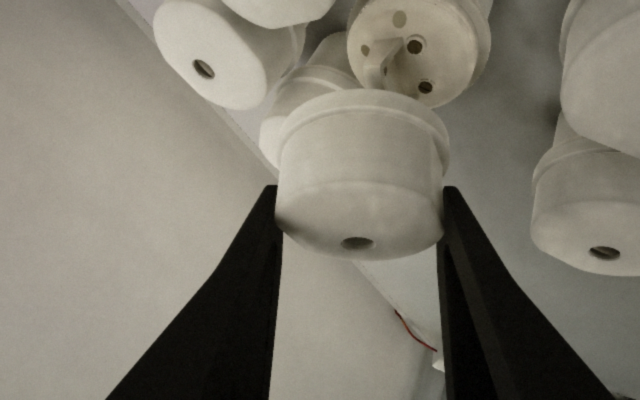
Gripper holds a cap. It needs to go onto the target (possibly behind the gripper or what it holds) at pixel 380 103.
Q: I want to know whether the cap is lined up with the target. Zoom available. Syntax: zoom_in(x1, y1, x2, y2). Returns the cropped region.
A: zoom_in(260, 60, 530, 330)
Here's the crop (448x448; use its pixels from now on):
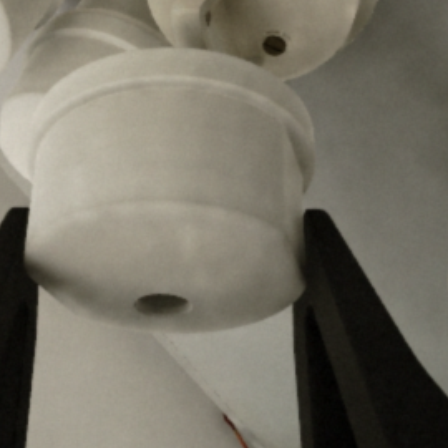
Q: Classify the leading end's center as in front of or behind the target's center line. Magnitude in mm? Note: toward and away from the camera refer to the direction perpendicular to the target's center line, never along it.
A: Behind, 4.1 mm
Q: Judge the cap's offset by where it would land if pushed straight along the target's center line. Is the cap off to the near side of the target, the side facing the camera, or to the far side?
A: far
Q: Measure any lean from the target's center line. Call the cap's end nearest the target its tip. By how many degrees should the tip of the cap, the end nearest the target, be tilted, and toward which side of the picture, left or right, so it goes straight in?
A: 18° to the right
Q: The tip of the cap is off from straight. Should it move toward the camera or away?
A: toward
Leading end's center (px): (168, 149)
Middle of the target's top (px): (199, 71)
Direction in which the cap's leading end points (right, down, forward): [0.08, -0.86, 0.50]
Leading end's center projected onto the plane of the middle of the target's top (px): (197, 87)
